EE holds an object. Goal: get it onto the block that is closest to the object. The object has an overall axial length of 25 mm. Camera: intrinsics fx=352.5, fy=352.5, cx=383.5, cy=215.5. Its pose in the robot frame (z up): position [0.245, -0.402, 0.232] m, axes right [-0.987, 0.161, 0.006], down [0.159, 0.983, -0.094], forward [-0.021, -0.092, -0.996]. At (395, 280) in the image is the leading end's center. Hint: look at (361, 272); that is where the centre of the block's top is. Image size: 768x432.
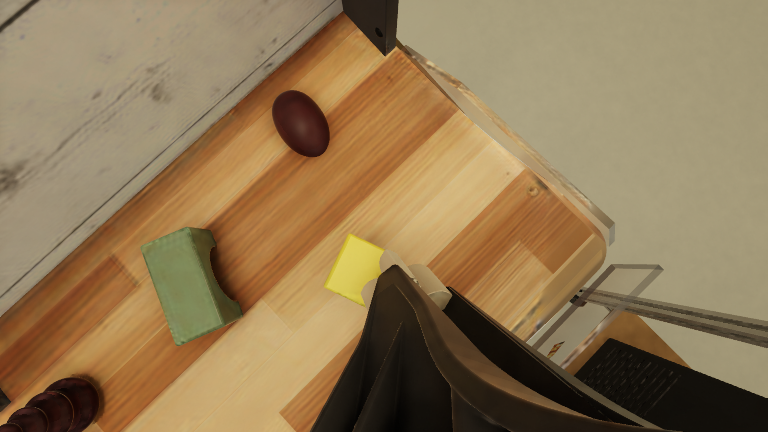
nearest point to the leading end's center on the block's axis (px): (360, 273)
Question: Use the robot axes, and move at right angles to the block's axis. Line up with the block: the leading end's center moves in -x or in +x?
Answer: +x
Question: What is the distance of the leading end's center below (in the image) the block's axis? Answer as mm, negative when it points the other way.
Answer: +3.0
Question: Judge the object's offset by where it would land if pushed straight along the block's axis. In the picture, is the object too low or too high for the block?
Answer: It's too low in the picture.
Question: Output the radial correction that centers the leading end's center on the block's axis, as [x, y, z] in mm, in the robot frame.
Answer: [14.9, -5.5, 0.0]
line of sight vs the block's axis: 5°
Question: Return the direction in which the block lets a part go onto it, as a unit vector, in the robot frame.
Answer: [0.00, 0.00, -1.00]
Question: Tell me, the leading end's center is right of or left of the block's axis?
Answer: right
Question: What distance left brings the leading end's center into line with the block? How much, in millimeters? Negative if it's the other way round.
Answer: +15.6
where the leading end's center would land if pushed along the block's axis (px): (394, 278)
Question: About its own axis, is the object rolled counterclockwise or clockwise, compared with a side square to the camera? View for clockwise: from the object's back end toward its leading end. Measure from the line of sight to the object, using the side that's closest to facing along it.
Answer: counterclockwise
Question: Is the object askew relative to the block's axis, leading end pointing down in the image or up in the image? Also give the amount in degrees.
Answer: Unclear from this view: probably between 41° up and 13° down. I'd look again from closer, or from another side.
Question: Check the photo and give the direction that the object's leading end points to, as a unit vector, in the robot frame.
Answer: [0.20, -0.42, -0.89]
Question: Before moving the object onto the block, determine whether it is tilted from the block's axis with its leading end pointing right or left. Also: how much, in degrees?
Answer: Unclear from this view: probably between 29° left and 25° right. I'd look again from closer, or from another side.
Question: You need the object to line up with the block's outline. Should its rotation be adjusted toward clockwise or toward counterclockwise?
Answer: It should be adjusted toward counterclockwise.
